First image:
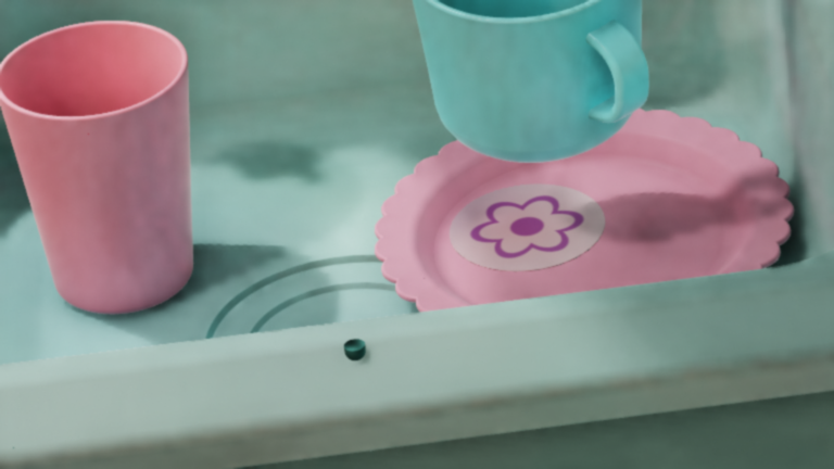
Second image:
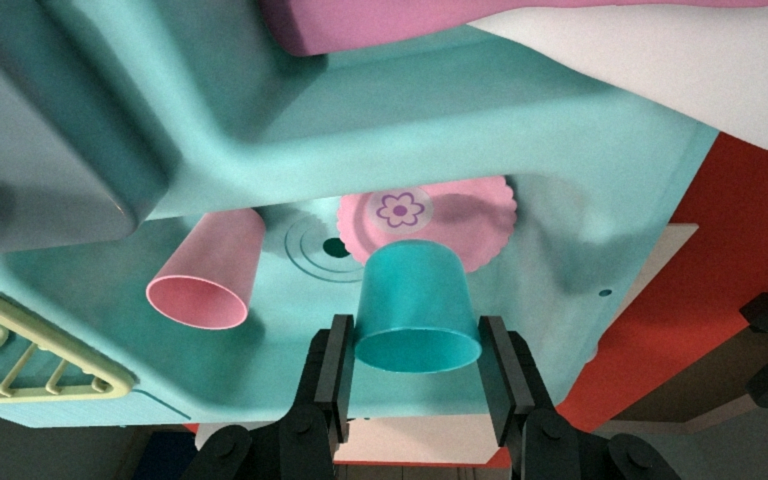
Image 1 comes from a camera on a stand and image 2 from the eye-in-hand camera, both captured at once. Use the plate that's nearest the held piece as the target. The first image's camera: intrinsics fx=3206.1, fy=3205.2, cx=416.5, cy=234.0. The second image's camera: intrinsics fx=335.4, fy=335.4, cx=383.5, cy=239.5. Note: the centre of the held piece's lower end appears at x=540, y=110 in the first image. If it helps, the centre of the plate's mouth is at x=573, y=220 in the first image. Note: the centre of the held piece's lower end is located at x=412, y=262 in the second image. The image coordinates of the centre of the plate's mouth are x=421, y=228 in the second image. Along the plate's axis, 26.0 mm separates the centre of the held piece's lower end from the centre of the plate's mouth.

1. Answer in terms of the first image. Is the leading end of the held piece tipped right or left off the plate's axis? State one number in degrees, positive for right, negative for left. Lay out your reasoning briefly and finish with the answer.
Leading end at x=540, y=110
20 mm back along its center line: x=532, y=35
If it were straight, that would be at x=532, y=29
The difference has a component of 0.9 px left
At about 4.78 px/mm, that's 0.9 / 4.78 = 0.2 mm
Its rear end leans asin(0.2 / 20) = 1° that way, so its leading end points right
So: +1
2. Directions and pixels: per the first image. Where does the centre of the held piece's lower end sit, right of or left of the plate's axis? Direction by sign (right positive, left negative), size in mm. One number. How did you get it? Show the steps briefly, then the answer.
Leading end at x=540, y=110, plate at x=573, y=220
Gap along the axis ≈ 26.0 mm
Pushed straight in, it lands at x=549, y=212
Its miss has a component of 23.8 px left
Scale that way ≈ 4.61 px/mm
Offset = 23.8 / 4.61 = 5.2 mm
So: -5.2
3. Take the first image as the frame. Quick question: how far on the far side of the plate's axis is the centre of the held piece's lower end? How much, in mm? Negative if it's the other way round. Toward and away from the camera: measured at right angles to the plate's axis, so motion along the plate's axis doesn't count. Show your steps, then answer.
The first image: leading end at x=540, y=110, plate at x=573, y=220
The second image: leading end at x=412, y=262, plate at x=421, y=228
Let g be the gap along the axis, d the offset away from the first image's camera, and s the offset to the right in the first image
s ≈ -5.1 mm
In the first image it looks 24.0 mm out along the axis: 0.84 g + 0.55 d = 24.0
In the second image it looks 15.0 mm out along the axis: 0.69 g - 0.72 d + 0.03 s = 15.0
Solving: g = 26.0 mm, d = 3.9 mm
So: +3.9
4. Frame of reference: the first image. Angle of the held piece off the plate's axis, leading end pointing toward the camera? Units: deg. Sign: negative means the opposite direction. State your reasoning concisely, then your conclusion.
If it were straight, the held piece would be seen about 59° from end-on
It's seen about 52° from end-on
Its rear end leans 59 - 52 = 7° toward the camera, so its leading end points away from the camera
So: -7
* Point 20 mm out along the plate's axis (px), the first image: x=567, y=142
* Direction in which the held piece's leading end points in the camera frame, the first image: [0.11, 0.76, 0.64]
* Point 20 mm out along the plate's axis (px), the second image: x=423, y=257
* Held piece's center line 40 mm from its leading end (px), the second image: x=416, y=349
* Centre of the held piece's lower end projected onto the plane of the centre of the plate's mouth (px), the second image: x=410, y=223
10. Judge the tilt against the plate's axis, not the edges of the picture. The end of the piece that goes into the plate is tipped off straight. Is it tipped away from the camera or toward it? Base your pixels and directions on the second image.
toward
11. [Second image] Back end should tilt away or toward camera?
toward
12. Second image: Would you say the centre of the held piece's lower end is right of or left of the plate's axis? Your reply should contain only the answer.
Left
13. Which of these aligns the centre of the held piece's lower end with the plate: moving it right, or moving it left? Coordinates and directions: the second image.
Right
